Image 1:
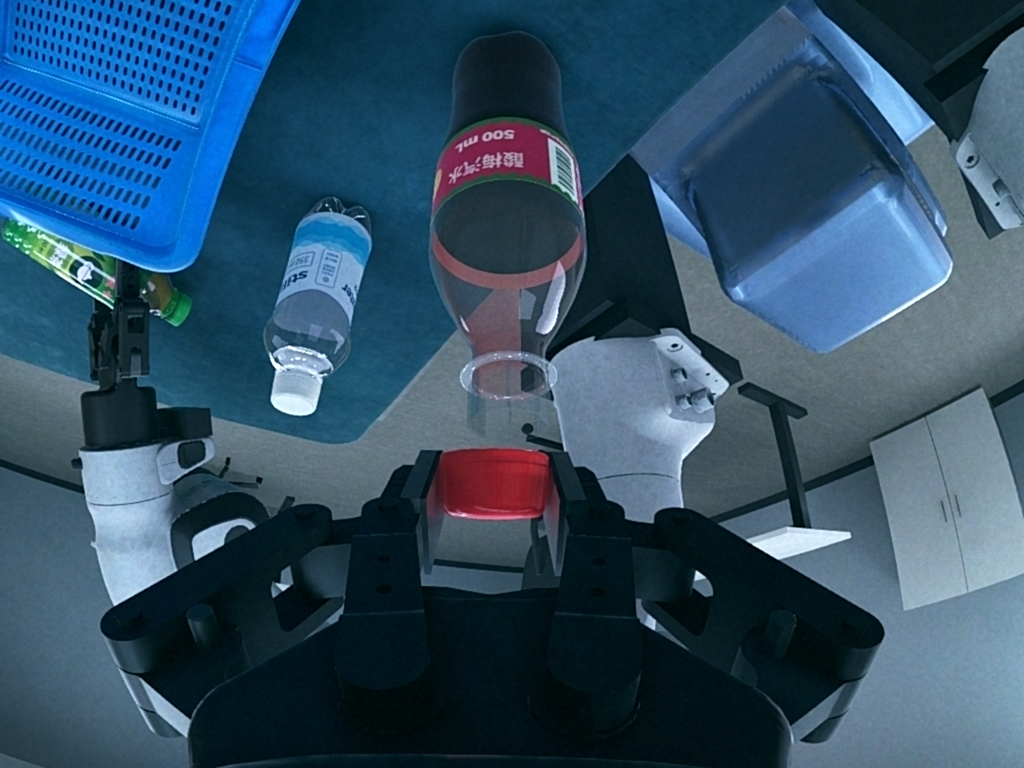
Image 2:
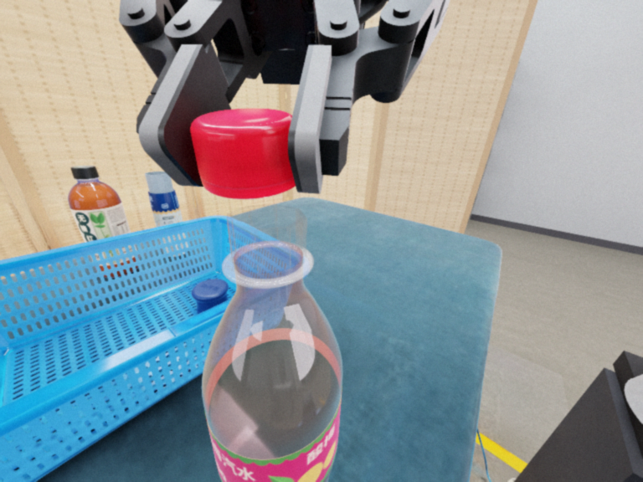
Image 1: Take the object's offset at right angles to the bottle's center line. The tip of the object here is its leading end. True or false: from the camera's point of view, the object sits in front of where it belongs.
True
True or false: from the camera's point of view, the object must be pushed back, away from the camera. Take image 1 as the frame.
True
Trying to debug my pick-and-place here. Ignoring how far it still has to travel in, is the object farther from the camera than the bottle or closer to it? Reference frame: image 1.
Closer
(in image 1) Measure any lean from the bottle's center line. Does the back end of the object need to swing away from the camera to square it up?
No
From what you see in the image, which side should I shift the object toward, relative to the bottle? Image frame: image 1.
The right
